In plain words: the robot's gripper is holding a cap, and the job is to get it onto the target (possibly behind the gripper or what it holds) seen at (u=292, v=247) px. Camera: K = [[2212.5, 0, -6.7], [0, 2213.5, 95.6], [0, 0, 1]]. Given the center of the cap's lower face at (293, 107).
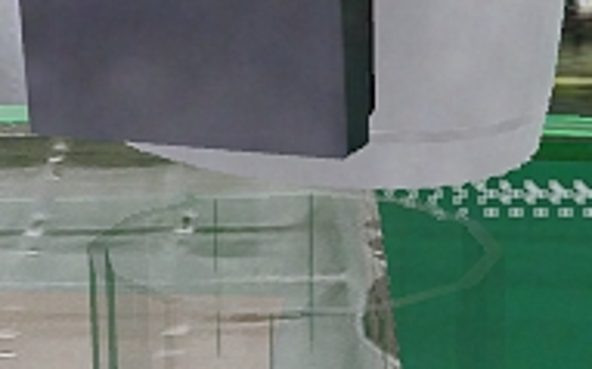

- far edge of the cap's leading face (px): (293, 45)
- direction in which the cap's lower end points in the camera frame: [-0.08, 0.95, 0.29]
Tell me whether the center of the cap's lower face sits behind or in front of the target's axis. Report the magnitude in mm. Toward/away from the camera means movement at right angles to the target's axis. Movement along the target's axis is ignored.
behind, 0.5 mm
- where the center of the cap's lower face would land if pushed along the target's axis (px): (295, 245)
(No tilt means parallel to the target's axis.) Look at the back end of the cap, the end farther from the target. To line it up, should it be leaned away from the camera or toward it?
Away
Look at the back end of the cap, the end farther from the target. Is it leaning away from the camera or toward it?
Toward it
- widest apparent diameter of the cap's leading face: 491 px
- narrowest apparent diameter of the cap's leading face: 138 px
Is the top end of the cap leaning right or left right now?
Right
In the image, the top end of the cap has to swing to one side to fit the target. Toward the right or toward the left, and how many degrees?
Toward the left, 8°
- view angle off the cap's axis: 74 degrees
